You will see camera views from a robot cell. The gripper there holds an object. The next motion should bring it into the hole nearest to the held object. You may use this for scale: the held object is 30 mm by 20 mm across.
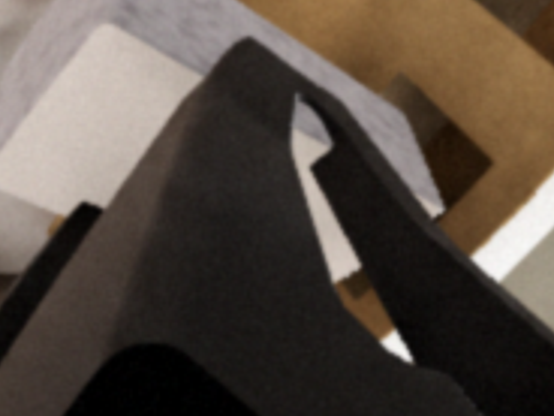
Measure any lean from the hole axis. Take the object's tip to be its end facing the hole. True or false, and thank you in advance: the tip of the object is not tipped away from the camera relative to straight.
True
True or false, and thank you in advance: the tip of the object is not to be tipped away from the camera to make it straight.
False
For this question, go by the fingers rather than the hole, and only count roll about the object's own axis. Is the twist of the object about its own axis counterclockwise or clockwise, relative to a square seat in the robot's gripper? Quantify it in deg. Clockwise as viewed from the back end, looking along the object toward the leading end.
0°
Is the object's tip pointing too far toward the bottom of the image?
Yes
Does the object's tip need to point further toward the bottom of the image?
No
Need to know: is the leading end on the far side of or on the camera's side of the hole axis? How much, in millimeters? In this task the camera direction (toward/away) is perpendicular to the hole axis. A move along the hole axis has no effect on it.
Far side, 0.9 mm
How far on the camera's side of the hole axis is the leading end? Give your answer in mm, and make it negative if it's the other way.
-0.9
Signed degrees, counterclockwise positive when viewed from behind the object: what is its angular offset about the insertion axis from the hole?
-13
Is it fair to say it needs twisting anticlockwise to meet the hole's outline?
Yes
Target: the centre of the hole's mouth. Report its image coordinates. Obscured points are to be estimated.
(379, 186)
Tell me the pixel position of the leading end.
(358, 210)
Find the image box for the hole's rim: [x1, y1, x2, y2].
[280, 70, 494, 302]
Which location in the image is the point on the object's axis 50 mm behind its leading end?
(95, 79)
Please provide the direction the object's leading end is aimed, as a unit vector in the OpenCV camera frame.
[0.70, 0.45, 0.56]
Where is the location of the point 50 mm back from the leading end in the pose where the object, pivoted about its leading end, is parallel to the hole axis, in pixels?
(132, 182)
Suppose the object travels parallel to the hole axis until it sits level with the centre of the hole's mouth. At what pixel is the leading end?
(371, 211)
